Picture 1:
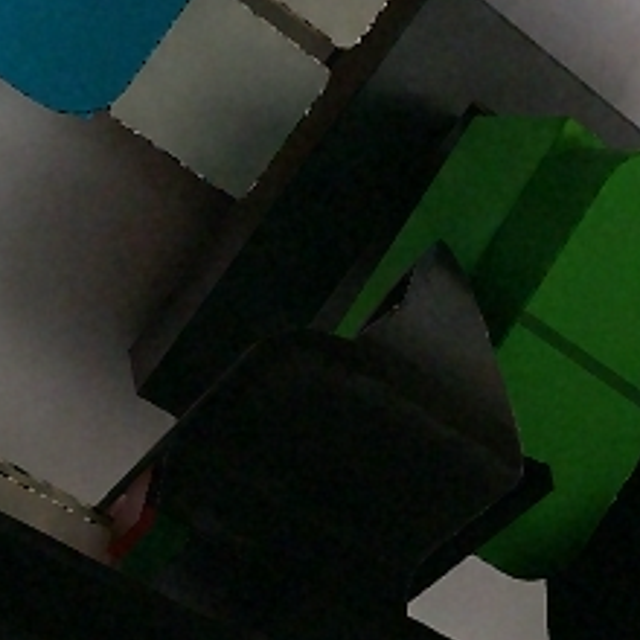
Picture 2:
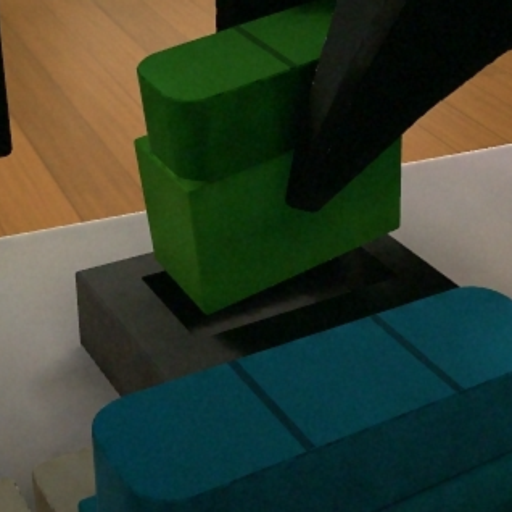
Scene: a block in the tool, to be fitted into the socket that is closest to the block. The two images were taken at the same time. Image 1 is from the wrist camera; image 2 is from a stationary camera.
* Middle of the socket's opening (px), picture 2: (271, 276)
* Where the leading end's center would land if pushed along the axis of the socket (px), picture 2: (276, 280)
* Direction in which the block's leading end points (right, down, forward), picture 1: [-0.34, -0.13, 0.93]
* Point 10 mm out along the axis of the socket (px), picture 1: (452, 309)
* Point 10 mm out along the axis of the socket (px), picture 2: (273, 246)
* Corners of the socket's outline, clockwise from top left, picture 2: (140, 277), (333, 225), (399, 276), (196, 339)
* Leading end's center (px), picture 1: (446, 306)
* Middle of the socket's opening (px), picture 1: (437, 293)
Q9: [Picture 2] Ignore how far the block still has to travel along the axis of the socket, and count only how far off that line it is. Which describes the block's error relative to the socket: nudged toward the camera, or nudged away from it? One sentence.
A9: It's nudged toward the camera.
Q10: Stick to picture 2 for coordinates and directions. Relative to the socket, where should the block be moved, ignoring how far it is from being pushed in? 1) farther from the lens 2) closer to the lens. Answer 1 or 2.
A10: 1
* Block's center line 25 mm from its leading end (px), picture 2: (272, 165)
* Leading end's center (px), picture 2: (278, 243)
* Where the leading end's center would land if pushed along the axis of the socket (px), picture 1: (427, 286)
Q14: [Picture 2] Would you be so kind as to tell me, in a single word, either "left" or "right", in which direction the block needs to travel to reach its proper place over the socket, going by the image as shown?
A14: left
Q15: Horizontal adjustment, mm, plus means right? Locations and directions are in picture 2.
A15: -1 mm
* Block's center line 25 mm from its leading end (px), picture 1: (500, 328)
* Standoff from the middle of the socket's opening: 12 mm
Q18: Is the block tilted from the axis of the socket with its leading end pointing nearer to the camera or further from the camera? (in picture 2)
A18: Further
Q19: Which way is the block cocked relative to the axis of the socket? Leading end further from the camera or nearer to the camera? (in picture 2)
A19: Further
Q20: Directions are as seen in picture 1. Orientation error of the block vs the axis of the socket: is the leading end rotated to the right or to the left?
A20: Left
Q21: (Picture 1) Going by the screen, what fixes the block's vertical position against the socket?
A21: Bring it lower
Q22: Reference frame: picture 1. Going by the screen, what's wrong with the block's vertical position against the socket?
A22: It's high
